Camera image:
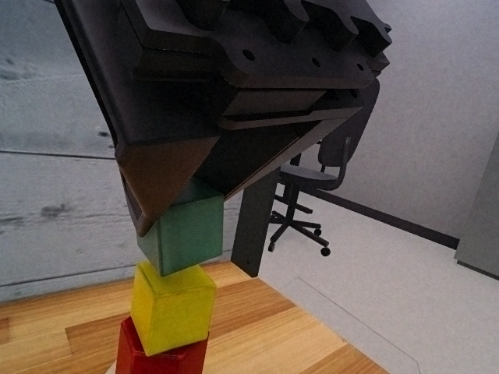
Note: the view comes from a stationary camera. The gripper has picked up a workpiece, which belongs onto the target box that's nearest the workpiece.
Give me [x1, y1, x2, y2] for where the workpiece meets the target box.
[90, 170, 260, 340]
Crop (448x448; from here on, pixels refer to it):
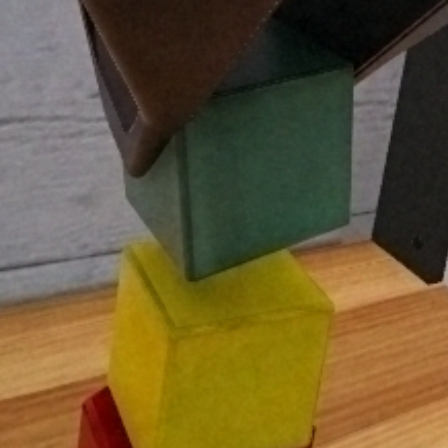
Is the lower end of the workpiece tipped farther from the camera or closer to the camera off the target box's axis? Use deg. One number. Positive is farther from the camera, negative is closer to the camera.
+8
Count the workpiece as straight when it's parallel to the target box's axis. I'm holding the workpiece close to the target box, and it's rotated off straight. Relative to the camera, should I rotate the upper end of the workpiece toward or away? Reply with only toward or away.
away
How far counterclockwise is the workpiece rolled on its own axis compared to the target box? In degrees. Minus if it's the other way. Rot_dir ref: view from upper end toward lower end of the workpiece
+5
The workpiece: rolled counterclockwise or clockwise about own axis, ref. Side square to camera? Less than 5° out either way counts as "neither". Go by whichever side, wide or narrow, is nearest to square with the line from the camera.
Counterclockwise
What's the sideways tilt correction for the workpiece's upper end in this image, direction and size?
Right, 9°
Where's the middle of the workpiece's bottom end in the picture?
(237, 213)
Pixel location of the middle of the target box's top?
(228, 271)
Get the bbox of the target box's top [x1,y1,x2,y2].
[123, 225, 338, 332]
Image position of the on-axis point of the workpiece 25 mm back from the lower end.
(231, 80)
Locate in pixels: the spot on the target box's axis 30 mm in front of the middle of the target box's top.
(253, 110)
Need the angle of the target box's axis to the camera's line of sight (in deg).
60°
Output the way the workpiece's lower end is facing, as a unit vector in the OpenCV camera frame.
[-0.05, 0.93, 0.36]
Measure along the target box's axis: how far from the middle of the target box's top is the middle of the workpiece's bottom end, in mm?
11.3 mm
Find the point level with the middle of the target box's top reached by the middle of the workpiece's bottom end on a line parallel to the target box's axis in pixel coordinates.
(228, 272)
